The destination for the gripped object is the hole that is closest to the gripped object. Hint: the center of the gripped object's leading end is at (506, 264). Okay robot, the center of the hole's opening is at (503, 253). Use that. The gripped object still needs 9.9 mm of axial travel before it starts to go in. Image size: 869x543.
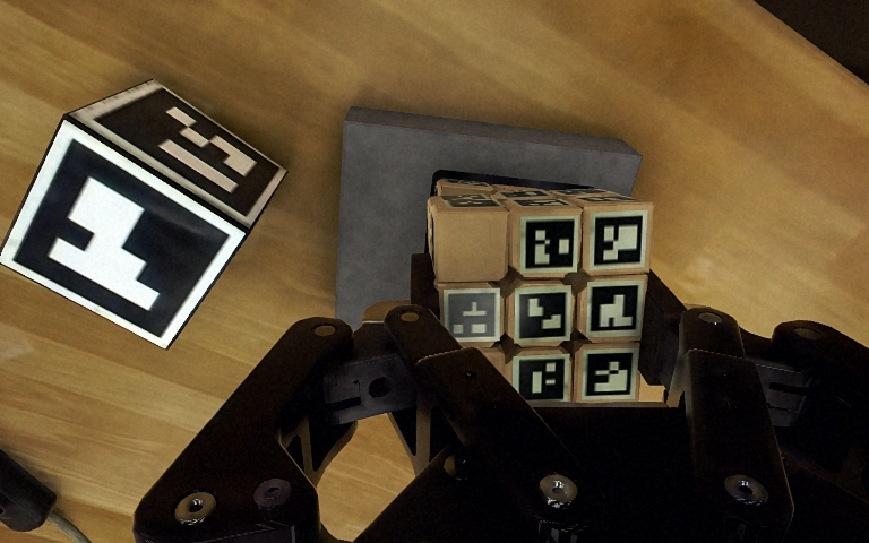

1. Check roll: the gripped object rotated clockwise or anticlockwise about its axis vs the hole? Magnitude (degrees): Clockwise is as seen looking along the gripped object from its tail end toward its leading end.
Anticlockwise, 1 degree

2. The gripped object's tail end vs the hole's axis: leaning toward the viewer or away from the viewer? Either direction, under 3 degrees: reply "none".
Toward

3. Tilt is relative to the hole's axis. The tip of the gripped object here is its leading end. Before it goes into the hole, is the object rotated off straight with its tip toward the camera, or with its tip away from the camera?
It's rotated with its tip away from the camera.

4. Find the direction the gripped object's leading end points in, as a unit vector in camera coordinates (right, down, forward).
[-0.02, -0.25, 0.97]

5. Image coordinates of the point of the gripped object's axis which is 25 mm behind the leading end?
(518, 282)

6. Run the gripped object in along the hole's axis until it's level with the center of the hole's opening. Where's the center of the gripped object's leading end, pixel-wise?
(502, 251)

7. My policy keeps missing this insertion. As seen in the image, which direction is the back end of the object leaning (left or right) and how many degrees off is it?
Right, 4 degrees

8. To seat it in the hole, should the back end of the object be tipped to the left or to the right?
left
